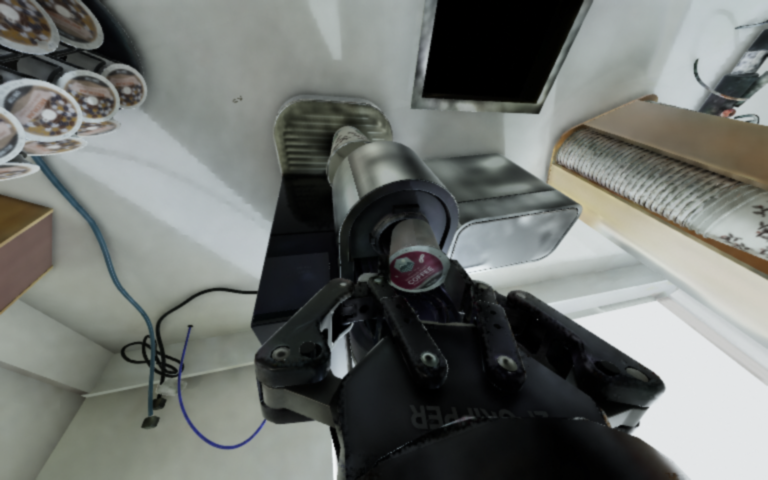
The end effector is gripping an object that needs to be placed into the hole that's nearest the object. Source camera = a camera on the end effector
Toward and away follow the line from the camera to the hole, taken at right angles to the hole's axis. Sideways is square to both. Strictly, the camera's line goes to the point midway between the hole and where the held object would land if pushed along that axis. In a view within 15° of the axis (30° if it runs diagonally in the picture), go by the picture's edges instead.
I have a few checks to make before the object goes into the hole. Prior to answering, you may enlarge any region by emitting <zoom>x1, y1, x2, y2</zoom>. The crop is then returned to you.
<zoom>350, 190, 450, 290</zoom>
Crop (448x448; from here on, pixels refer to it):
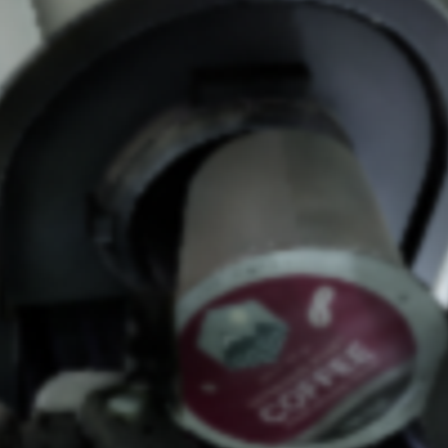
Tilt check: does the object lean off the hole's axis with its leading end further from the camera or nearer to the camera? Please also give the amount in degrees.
further, 10°
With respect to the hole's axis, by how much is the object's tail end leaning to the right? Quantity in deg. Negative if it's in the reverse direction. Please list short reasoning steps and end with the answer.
Leading end at [278, 203]
30 mm back along its center line: [292, 303]
If it were straight, that would be at [331, 310]
The difference has a component of 32.6 px to the left
At about 5.6 px/mm, that's 32.6 / 5.6 = 5.8 mm
Its tail end leans asin(5.8 / 30) = 11° that way, so its leading end points to the right
Answer: -11
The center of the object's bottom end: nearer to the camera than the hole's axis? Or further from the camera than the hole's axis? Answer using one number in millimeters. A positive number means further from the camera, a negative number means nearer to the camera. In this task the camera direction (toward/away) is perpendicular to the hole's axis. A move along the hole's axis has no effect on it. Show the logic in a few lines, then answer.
Leading end at [278, 203], hole at [234, 219]
Gap along the axis ≈ 5.7 mm
Pushed straight in, it lands at [269, 186]
Its miss has a component of 15.4 px nearer to the camera
Scale that way ≈ 3.38 px/mm
Offset = 15.4 / 3.38 = 4.6 mm
Answer: -4.6
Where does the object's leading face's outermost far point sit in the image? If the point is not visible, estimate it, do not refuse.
[304, 269]
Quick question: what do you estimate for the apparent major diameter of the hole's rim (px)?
219 px
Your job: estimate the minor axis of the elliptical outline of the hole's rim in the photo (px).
152 px
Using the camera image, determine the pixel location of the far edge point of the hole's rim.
[266, 283]
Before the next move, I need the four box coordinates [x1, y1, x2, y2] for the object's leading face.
[186, 125, 370, 273]
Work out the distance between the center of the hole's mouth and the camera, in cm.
21.1 cm
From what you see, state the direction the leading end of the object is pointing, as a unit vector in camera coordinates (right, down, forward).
[0.02, -0.61, 0.79]
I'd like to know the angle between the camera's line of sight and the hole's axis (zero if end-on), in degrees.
46°
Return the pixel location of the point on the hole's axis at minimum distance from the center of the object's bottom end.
[242, 237]
